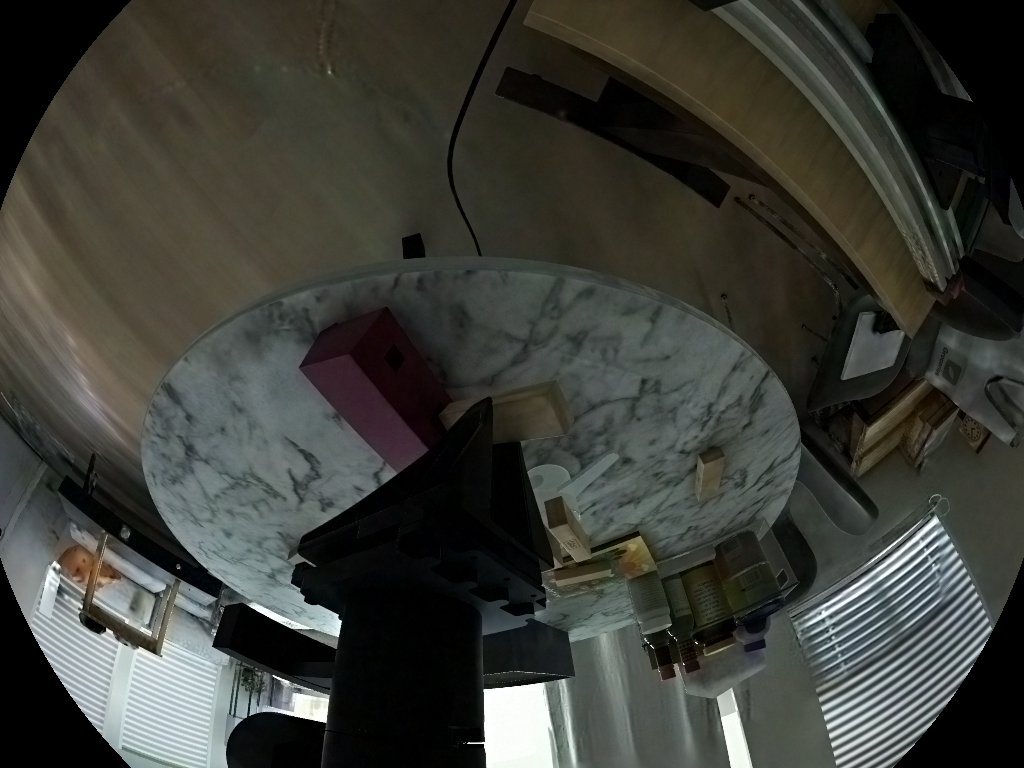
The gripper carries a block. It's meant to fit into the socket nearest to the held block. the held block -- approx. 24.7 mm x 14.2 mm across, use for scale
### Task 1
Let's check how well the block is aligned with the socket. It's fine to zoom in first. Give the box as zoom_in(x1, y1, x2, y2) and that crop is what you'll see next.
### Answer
zoom_in(390, 330, 600, 540)
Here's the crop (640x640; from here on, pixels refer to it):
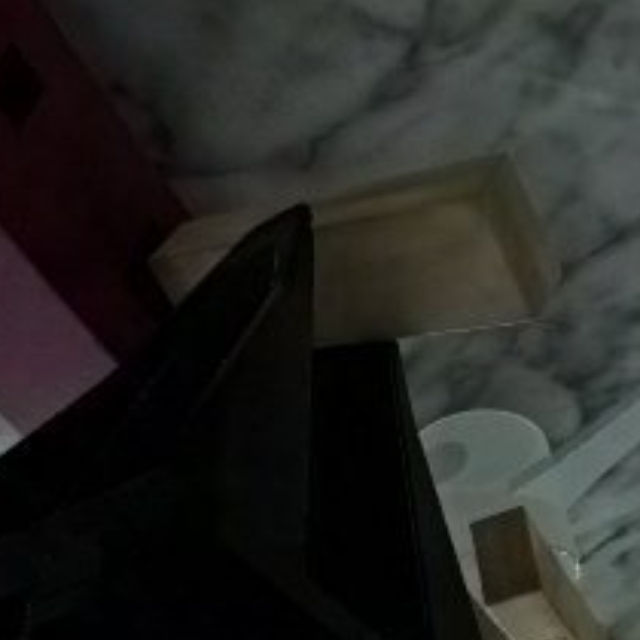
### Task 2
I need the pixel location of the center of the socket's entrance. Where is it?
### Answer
(171, 291)
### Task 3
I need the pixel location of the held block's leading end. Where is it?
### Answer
(193, 290)
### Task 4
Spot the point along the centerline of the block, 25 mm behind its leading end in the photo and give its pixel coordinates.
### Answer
(287, 275)
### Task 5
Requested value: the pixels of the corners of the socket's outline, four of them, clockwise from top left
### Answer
(152, 217), (216, 301), (189, 362), (121, 279)
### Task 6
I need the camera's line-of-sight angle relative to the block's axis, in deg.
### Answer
44.3
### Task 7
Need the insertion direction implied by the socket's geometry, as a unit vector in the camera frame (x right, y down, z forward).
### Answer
[-0.88, 0.10, 0.46]
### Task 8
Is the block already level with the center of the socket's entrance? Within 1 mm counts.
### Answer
No
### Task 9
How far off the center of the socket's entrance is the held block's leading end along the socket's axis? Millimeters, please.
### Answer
5.8 mm
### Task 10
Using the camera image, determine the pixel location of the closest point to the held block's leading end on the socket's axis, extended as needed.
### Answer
(194, 290)
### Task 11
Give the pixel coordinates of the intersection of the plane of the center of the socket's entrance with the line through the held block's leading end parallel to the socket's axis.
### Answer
(170, 292)
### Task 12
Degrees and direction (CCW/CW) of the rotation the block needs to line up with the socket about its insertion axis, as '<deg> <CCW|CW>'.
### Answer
14.9 CCW
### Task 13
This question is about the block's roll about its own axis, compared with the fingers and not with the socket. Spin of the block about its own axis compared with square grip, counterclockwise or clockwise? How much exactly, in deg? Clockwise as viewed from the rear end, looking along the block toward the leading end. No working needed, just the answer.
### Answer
13.5 deg clockwise
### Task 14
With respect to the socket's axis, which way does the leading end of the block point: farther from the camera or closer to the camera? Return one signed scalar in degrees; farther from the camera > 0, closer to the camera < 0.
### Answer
9.0
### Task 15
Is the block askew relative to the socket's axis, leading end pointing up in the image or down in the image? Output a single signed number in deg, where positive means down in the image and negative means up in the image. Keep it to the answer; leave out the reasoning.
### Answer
4.2
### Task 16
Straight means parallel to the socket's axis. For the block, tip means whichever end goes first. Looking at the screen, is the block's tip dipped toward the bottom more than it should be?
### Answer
Yes
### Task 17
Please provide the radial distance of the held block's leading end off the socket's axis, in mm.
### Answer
0.2
